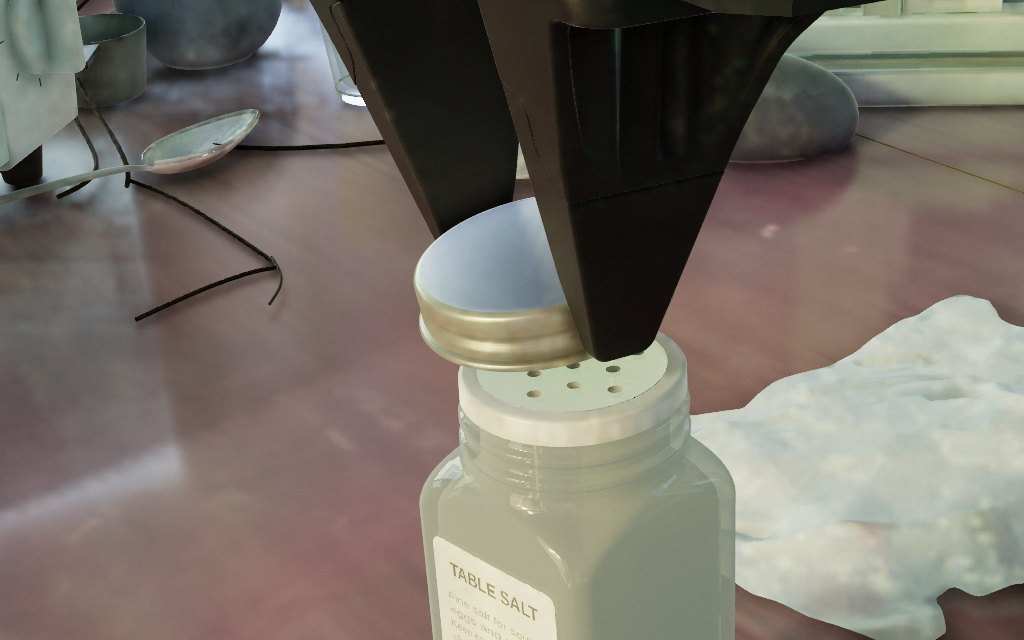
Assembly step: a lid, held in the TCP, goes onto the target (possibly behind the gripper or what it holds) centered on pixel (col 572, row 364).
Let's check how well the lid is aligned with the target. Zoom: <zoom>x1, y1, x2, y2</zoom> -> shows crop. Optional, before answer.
<zoom>410, 130, 870, 590</zoom>
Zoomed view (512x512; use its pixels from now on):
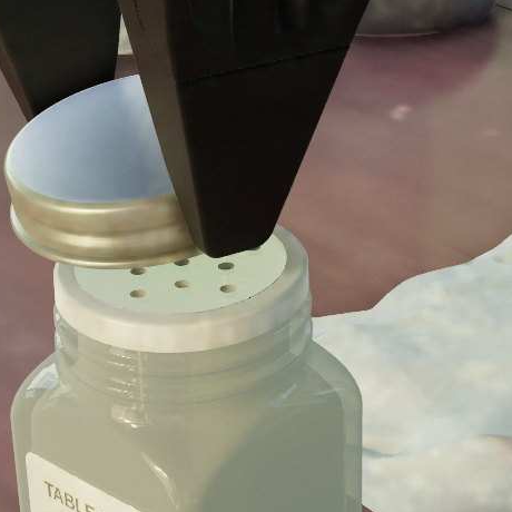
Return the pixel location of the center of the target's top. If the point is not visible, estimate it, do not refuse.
x=181, y=260
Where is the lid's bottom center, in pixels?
x=153, y=192
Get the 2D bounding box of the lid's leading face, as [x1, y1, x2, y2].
[11, 121, 296, 272]
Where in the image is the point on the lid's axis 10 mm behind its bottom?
x=140, y=136
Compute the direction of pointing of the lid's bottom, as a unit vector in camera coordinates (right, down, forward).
[0.20, 0.85, 0.49]
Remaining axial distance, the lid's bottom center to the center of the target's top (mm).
9.2 mm
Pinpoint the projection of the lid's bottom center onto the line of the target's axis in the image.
x=178, y=207
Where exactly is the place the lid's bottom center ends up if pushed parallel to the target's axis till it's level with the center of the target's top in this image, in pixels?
x=156, y=245
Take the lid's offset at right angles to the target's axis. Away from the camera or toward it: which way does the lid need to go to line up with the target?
toward
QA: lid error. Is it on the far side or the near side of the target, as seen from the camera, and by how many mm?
Far side, 5.6 mm
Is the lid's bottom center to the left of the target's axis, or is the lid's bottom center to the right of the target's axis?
Left
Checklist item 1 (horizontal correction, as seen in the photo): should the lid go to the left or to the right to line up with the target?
Right
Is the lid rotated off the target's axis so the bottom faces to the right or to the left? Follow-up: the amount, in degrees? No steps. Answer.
Right, 8 deg
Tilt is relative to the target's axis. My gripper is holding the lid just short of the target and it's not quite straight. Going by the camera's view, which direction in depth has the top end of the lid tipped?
Toward the camera
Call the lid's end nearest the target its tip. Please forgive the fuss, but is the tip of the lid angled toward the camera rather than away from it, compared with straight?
No
